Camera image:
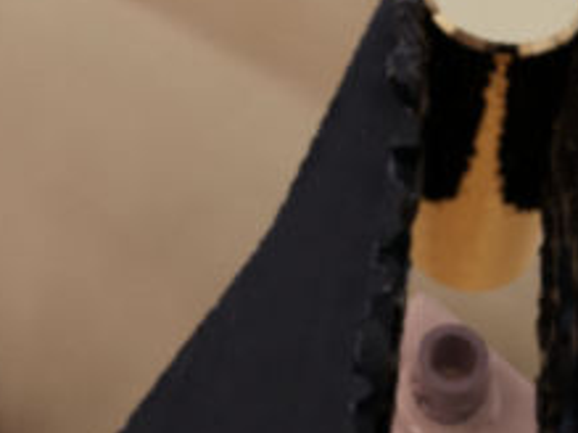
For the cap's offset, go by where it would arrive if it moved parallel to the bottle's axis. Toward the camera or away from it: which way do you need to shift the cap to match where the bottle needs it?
Toward
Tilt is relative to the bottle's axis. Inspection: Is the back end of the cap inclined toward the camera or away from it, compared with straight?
The back end is inclined 4° toward the camera.
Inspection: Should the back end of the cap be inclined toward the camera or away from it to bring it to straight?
The back end should be inclined 4° away from the camera.
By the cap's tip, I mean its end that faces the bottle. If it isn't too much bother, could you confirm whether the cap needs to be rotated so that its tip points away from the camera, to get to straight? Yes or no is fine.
No
